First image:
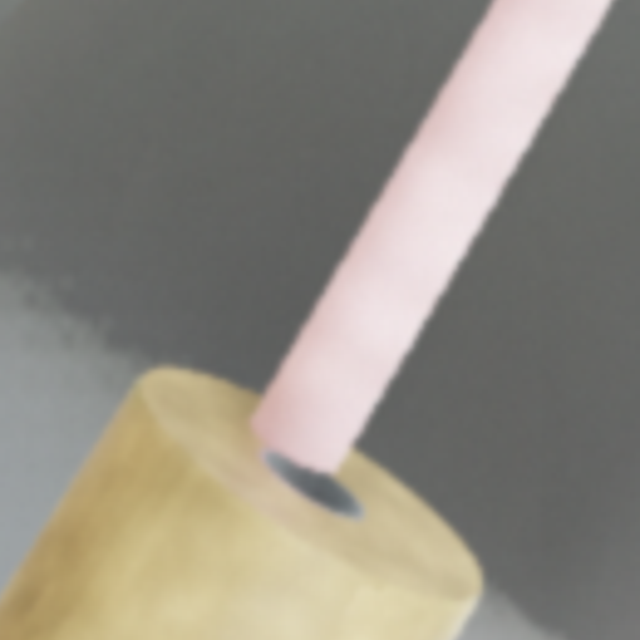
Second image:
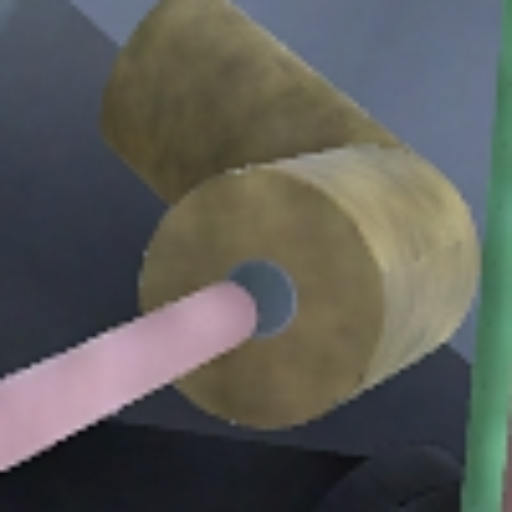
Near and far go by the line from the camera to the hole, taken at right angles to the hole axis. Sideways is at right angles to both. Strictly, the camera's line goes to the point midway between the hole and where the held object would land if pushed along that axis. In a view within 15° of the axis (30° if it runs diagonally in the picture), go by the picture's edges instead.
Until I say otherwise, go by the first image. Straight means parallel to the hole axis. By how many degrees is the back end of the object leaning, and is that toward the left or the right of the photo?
2.2°, toward the left.

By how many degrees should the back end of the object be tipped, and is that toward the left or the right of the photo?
2.2°, toward the right.

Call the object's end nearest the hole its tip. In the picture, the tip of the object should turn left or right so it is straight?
left

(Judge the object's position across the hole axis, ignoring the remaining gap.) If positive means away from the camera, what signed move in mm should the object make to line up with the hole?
-2.4 mm

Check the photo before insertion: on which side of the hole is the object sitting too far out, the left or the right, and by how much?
The left, 2.2 mm

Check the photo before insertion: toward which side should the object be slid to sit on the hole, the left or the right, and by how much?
The right, 2.2 mm
